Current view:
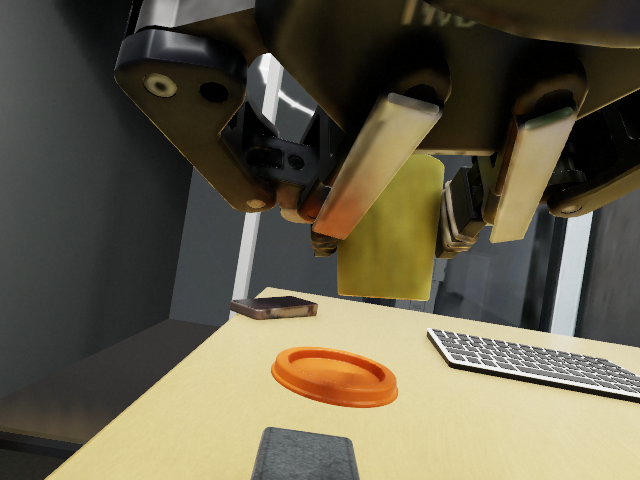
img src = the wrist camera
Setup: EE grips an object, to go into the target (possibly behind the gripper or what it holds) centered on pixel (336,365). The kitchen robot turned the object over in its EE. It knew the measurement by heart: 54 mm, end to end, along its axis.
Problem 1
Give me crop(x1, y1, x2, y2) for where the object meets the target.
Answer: crop(210, 110, 560, 460)
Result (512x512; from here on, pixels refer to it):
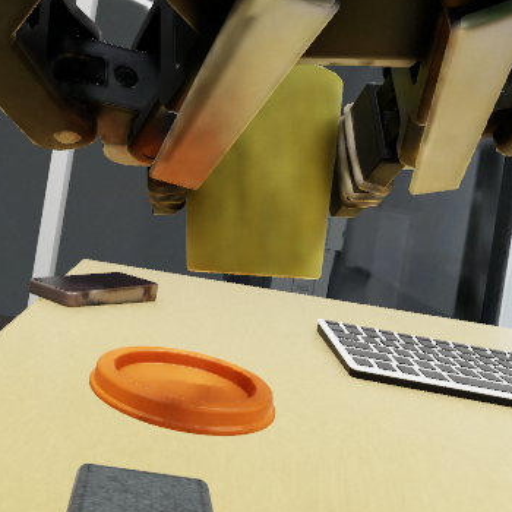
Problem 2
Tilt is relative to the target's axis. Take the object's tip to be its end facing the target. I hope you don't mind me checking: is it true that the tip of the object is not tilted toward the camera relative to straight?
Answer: No
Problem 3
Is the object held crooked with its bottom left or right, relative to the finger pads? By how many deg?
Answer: Left, 3 deg
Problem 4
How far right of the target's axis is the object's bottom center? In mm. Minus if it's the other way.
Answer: 13.9
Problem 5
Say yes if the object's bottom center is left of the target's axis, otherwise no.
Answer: No
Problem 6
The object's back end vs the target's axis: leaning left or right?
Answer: Left
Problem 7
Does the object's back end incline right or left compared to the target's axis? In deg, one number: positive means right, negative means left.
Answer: -6
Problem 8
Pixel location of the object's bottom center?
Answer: [252, 275]
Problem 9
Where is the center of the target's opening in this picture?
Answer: [185, 373]
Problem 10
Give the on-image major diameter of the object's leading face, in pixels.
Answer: 135 px
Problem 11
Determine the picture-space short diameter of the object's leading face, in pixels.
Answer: 2 px
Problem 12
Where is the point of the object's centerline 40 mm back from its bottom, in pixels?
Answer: [258, 133]
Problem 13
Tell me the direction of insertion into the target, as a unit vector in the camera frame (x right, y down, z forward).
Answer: [-0.16, 0.99, 0.00]
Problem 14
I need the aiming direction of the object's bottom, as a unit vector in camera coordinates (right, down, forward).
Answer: [-0.07, 0.99, -0.14]
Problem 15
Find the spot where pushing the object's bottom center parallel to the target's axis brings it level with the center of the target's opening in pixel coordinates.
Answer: [234, 384]
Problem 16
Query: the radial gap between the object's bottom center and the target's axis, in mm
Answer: 13.9 mm
